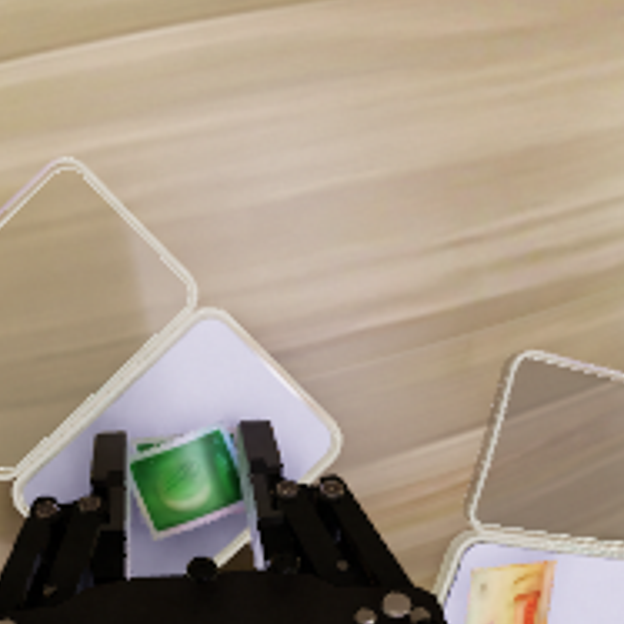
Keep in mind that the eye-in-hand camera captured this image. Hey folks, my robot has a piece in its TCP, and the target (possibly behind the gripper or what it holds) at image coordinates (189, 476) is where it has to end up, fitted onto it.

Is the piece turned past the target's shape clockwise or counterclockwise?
counterclockwise
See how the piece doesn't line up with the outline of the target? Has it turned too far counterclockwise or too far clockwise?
counterclockwise
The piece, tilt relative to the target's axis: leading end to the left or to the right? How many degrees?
Unclear from this view: somewhere between 27.0° left and 4.0° right. A closer look or another angle would help.
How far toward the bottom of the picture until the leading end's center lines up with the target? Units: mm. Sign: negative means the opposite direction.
0
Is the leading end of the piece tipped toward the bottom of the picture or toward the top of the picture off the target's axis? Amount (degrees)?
Hard to tell from this view: somewhere between 12.0° up and 18.0° down. I'd look again from closer, or from another side.
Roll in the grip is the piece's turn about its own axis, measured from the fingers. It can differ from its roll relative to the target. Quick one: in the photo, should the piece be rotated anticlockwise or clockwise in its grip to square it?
It should be rotated clockwise in its grip.
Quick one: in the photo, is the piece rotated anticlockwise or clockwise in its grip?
It's rotated anticlockwise in its grip.
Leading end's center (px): [188, 480]
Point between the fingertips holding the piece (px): [183, 447]
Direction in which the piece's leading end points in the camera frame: [-0.01, 0.16, 0.99]
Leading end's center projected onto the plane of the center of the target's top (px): [187, 476]
